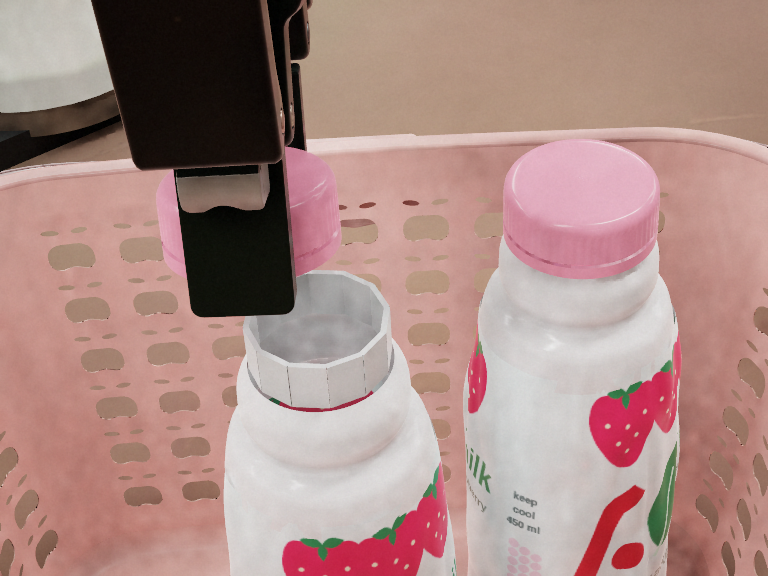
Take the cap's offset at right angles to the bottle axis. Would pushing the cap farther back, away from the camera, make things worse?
Yes
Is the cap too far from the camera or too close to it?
Too far from the camera, by 3.9 mm.
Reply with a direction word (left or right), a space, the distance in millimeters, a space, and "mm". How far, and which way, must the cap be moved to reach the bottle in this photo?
right 12.4 mm
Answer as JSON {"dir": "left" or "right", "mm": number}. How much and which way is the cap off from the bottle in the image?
{"dir": "left", "mm": 12.4}
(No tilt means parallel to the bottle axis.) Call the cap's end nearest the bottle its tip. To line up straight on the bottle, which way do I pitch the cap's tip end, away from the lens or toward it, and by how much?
Away from the lens, 12°
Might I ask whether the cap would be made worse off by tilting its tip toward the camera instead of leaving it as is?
Yes
